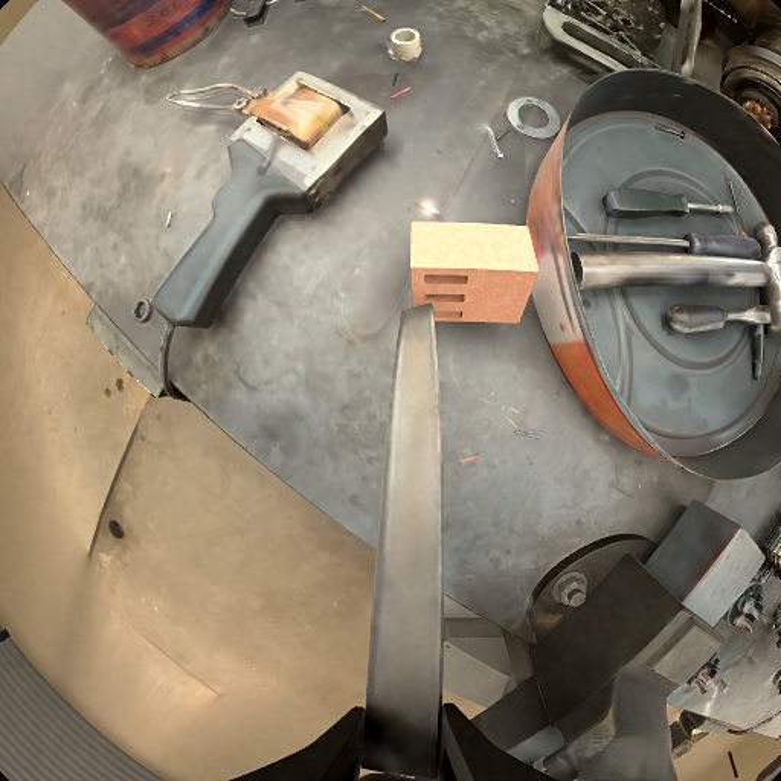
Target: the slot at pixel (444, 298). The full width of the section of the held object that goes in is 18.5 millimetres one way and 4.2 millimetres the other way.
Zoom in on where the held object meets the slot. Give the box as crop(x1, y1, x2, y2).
crop(310, 280, 520, 490)
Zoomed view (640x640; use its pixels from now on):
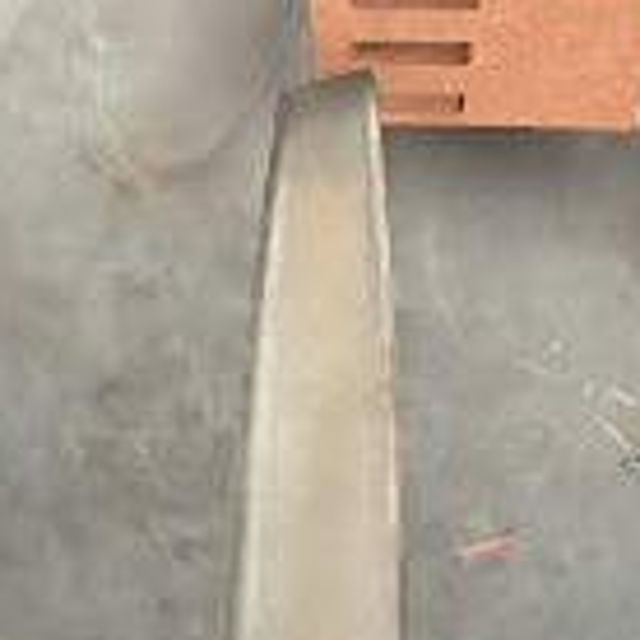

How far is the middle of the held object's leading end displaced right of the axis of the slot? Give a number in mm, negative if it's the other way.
-14

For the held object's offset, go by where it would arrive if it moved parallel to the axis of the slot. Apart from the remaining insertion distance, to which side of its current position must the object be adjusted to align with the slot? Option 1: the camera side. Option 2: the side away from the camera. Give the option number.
2

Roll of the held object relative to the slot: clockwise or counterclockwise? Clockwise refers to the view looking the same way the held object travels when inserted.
counterclockwise

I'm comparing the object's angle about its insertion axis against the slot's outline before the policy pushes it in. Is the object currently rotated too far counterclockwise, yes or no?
Yes.

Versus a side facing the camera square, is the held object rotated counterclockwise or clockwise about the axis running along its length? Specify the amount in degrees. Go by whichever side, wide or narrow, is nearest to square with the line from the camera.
21° counterclockwise

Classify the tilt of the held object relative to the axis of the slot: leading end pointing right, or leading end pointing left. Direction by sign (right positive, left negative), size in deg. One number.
0

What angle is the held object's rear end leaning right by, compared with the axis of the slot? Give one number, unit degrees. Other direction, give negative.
0

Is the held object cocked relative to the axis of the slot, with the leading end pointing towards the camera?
no

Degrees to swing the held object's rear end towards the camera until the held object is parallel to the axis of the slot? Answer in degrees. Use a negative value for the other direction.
-15

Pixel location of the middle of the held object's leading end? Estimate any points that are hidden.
[327, 87]

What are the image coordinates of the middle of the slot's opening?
[410, 53]

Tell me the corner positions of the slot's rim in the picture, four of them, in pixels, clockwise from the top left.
[349, 40], [473, 42], [469, 66], [349, 64]

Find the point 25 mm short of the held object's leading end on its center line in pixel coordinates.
[325, 191]

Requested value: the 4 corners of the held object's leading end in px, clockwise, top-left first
[277, 91], [370, 65], [378, 82], [285, 108]

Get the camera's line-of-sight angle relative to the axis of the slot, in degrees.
53

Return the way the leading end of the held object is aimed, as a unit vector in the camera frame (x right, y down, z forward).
[0.06, -0.78, 0.62]

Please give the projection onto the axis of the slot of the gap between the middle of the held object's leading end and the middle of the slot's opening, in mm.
9

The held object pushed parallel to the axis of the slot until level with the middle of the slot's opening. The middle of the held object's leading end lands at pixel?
[327, 46]
